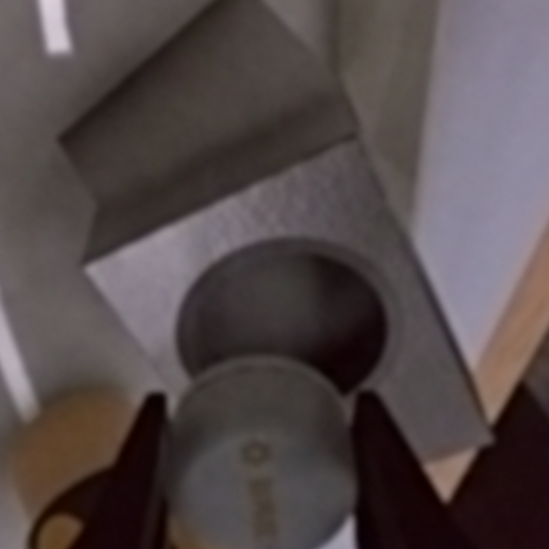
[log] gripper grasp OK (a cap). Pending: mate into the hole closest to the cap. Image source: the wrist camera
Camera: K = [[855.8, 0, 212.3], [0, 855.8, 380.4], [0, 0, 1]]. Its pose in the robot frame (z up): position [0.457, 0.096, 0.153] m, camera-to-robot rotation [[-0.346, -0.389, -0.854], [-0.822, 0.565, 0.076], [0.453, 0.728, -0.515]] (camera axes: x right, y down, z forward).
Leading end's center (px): (258,429)
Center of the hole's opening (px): (288,337)
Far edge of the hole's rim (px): (291,412)
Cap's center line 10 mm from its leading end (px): (260,465)
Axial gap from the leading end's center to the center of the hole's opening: 16.4 mm
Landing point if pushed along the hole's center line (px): (257,372)
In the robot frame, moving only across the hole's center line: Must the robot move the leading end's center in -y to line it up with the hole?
Yes
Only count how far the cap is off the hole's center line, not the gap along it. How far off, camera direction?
7.8 mm too far from the camera.
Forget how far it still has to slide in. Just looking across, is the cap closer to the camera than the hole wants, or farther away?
farther away
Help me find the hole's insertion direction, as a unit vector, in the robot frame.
[-0.44, -0.31, -0.84]
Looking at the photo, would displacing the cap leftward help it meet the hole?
No
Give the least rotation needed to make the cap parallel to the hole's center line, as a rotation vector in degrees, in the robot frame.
[-2, -4, 3]
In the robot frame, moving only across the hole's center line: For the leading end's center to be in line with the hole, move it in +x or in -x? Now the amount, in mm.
5.1 mm +x
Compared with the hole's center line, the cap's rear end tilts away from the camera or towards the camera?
Towards
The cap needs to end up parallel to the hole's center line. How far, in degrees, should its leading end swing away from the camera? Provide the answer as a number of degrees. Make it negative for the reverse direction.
-6
